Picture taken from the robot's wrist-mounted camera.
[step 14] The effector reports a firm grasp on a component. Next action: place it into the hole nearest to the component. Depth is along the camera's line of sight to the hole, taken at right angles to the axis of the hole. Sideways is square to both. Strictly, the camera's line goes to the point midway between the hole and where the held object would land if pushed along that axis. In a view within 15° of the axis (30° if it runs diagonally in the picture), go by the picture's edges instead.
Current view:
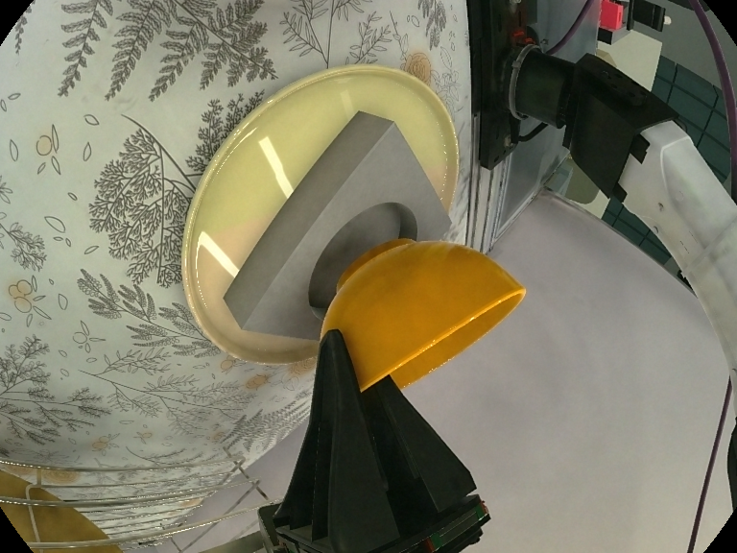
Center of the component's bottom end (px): (379, 271)
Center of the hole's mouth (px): (368, 267)
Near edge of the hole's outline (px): (332, 238)
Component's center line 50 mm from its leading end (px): (427, 346)
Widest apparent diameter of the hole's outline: 142 px
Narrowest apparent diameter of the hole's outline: 78 px
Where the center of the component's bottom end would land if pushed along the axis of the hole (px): (367, 262)
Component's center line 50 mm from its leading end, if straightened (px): (447, 327)
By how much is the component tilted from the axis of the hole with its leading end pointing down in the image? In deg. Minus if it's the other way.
-16.2
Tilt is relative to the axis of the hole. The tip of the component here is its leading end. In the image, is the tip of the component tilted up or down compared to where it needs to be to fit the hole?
up
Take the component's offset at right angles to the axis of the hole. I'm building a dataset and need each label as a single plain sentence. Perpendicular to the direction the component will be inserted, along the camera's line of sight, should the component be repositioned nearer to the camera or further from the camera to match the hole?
It should be repositioned further from the camera.
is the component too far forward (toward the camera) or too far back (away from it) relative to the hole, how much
too far forward, 4.7 mm
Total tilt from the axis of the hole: 16.6°
